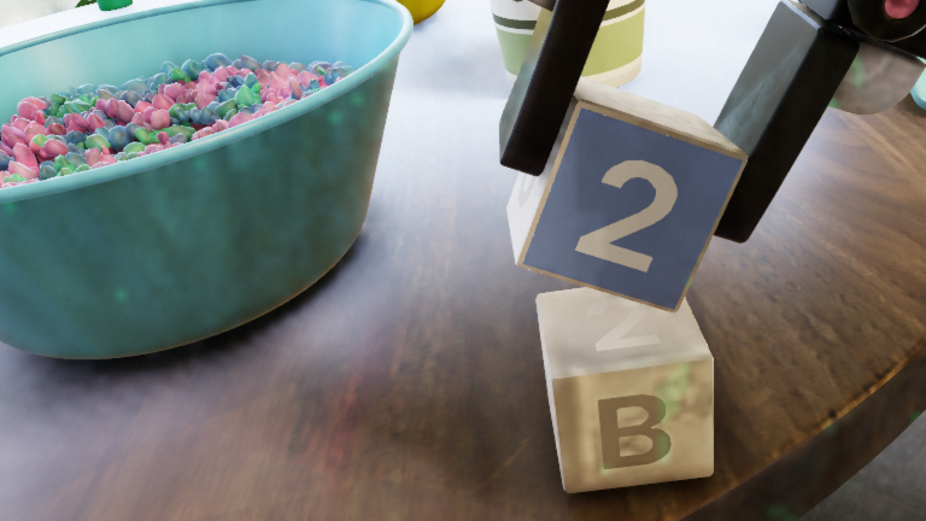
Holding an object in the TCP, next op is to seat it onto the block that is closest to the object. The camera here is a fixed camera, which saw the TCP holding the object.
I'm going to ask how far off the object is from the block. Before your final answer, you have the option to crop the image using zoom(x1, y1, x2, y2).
zoom(400, 31, 890, 521)
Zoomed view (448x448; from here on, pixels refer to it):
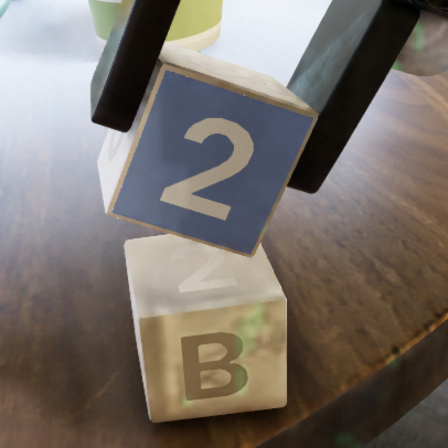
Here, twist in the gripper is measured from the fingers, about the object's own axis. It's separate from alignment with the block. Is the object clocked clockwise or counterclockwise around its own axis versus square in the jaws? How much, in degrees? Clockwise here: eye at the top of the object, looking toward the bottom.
0°
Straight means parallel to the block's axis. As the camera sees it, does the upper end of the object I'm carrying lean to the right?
Yes
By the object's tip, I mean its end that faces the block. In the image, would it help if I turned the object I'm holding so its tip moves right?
Yes
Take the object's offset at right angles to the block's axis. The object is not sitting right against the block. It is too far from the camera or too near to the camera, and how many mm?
Too near to the camera, by 2 mm.
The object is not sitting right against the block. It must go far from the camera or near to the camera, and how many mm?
Far from the camera, by 2 mm.
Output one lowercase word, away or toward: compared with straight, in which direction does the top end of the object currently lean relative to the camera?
away
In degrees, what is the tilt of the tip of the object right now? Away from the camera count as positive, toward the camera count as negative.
-11°
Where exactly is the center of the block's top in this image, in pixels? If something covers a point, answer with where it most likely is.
(198, 265)
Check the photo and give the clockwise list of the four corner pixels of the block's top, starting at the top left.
(123, 238), (252, 220), (288, 298), (136, 318)
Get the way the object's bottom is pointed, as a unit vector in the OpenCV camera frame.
[-0.31, 0.88, 0.35]
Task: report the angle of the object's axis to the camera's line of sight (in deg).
72
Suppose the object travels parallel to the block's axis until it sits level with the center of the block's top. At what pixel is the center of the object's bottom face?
(174, 272)
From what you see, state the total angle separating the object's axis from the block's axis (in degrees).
28
